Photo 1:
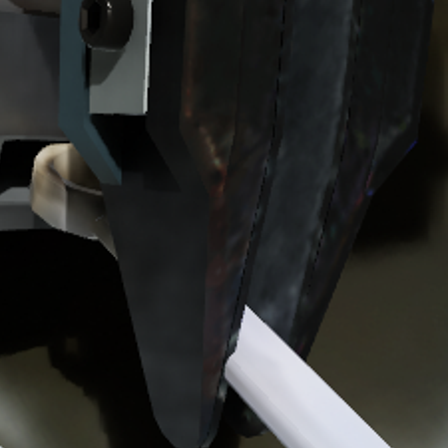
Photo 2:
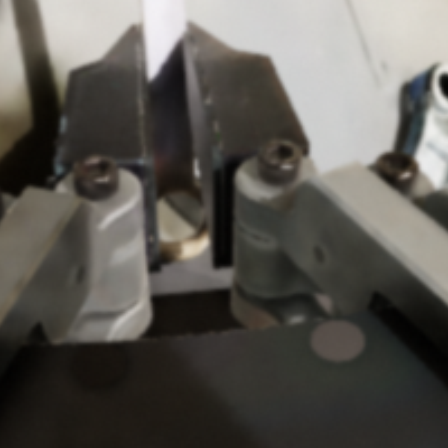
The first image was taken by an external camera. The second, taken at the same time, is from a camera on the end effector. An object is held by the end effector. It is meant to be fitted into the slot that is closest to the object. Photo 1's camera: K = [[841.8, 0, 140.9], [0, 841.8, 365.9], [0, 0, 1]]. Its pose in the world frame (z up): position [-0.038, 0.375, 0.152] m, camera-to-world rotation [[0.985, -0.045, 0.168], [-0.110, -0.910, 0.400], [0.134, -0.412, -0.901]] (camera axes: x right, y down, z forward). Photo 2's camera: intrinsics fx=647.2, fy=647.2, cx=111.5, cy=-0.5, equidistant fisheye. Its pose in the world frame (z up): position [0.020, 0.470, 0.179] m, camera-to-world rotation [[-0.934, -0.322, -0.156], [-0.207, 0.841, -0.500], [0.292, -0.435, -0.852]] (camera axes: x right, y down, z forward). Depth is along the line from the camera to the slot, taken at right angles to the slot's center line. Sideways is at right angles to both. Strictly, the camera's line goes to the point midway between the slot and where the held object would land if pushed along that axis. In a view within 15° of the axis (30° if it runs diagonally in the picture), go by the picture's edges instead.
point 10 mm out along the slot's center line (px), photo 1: (95, 208)
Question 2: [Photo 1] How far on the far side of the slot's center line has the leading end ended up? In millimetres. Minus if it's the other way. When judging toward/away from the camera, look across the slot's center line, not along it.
-1.2
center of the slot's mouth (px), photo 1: (61, 171)
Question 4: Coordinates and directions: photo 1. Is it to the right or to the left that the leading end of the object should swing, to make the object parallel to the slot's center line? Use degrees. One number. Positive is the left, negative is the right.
0
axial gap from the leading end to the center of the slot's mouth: 0.3 mm
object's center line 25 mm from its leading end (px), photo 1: (157, 257)
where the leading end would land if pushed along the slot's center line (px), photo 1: (64, 159)
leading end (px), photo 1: (65, 160)
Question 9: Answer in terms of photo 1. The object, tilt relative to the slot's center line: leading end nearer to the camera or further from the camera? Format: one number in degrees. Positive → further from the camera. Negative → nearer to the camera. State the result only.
1
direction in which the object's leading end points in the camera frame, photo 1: [-0.51, -0.62, 0.60]
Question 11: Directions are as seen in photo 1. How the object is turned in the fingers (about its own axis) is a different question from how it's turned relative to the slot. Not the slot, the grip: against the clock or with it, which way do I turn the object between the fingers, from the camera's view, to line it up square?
with
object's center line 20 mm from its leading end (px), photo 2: (171, 161)
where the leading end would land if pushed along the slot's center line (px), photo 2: (176, 258)
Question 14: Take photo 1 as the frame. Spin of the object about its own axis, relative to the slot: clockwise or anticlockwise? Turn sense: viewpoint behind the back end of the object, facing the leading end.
anticlockwise
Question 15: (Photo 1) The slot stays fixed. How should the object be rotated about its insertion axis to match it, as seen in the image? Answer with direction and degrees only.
clockwise 3 degrees
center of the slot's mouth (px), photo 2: (175, 255)
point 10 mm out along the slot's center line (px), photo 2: (172, 209)
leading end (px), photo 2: (176, 257)
